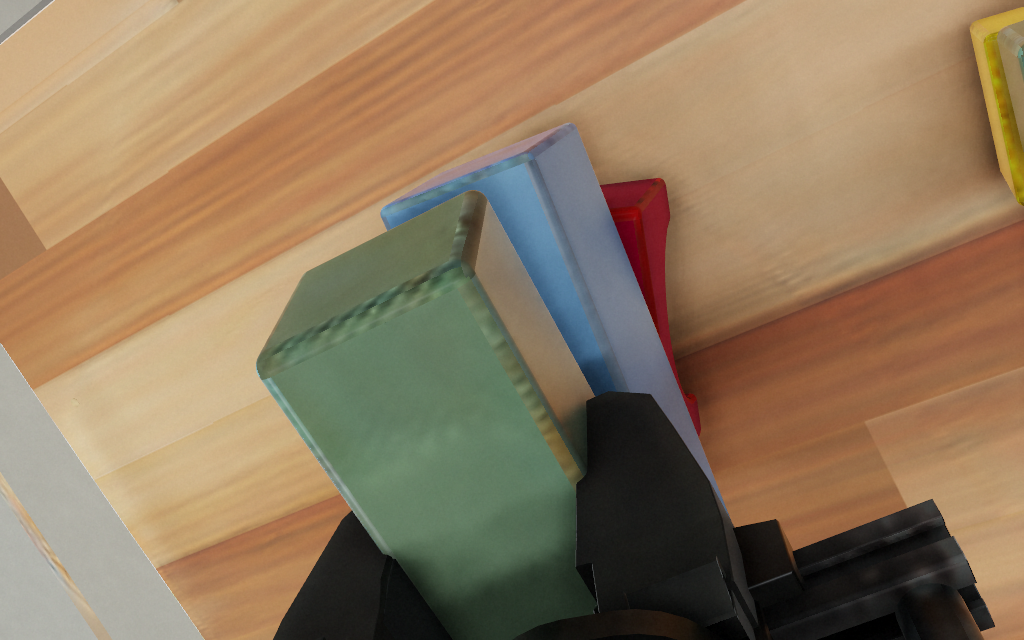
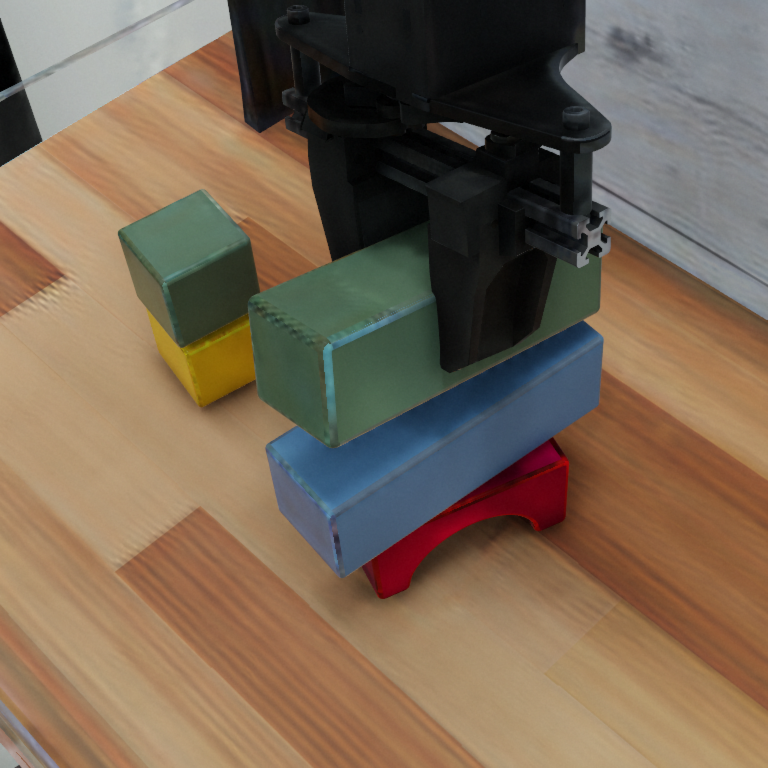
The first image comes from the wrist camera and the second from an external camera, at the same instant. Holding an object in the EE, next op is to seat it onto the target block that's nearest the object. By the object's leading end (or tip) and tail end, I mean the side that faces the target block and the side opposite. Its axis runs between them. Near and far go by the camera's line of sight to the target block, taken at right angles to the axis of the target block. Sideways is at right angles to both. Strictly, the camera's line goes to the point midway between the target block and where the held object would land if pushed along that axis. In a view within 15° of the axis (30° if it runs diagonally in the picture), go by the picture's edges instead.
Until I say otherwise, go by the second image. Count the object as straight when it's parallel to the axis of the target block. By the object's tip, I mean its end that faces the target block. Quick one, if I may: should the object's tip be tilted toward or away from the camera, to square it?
Away
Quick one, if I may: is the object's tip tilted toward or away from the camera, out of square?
Toward
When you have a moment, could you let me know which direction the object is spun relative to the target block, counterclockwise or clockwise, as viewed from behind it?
Counterclockwise
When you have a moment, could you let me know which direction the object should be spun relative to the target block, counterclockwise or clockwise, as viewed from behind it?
Clockwise
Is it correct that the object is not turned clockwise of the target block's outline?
Yes
